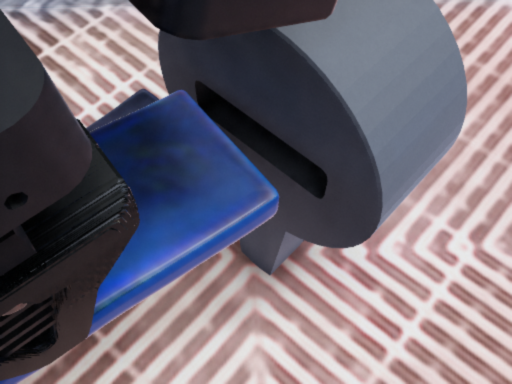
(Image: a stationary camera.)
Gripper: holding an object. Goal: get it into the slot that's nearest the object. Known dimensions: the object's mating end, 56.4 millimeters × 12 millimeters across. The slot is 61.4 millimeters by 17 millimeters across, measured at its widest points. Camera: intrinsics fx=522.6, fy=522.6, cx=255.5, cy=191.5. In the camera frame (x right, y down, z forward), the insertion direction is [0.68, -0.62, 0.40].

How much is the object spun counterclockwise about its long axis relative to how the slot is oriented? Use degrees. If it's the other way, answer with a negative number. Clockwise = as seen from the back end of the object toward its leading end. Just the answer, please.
0.3

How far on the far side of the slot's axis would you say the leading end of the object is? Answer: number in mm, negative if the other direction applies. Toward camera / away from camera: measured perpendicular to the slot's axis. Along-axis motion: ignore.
-7

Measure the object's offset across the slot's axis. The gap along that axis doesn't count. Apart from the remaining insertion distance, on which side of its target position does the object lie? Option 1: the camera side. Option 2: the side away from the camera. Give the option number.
1

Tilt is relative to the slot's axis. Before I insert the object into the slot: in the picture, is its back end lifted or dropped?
Lifted

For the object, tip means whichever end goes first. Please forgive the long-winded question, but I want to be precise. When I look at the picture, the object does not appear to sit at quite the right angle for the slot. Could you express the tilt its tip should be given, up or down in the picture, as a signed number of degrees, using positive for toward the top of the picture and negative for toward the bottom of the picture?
+9.8°

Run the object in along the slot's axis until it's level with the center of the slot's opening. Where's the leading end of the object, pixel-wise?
(256, 123)

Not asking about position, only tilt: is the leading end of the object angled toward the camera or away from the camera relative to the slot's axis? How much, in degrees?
3.5° toward

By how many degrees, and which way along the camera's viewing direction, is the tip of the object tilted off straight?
3.5° toward the camera

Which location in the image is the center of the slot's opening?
(257, 138)

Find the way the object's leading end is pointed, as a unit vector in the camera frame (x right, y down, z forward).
[0.80, -0.49, 0.35]

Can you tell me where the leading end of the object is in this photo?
(230, 146)

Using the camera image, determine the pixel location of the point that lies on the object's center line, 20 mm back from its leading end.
(178, 175)

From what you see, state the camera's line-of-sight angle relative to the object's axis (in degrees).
69.2

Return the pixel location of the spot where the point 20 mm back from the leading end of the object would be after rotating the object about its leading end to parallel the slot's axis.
(185, 183)

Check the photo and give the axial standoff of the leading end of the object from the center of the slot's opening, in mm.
13

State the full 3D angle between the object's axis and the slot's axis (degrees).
10.3

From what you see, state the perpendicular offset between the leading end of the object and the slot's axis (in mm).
8
